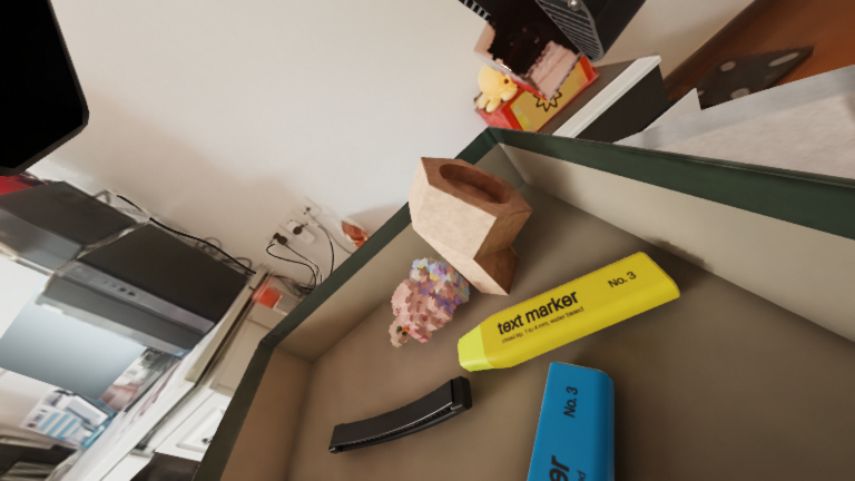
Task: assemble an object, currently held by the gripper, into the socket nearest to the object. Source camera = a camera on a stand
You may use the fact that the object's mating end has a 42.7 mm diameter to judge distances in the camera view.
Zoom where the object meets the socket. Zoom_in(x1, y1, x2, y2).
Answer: zoom_in(340, 0, 650, 310)
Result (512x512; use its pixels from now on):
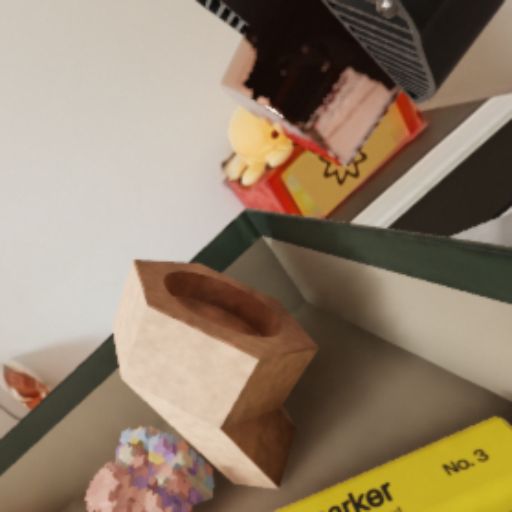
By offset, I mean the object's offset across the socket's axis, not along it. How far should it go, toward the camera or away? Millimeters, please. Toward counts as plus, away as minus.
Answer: -4 mm
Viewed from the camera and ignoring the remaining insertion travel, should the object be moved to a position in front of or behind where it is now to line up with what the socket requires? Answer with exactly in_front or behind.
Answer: behind
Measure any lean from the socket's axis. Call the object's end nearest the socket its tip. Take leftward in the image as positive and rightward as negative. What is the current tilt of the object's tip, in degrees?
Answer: 8°
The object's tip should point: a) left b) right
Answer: b
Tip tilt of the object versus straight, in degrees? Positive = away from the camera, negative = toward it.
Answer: -3°
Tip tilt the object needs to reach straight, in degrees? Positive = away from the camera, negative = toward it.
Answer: +3°
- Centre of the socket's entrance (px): (223,301)
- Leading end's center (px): (282,128)
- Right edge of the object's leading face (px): (346,169)
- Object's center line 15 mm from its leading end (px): (318,68)
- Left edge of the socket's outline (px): (165,275)
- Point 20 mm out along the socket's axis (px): (249,247)
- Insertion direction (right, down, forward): [-0.32, 0.77, 0.56]
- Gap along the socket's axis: 53 mm
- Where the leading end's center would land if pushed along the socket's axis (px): (207,298)
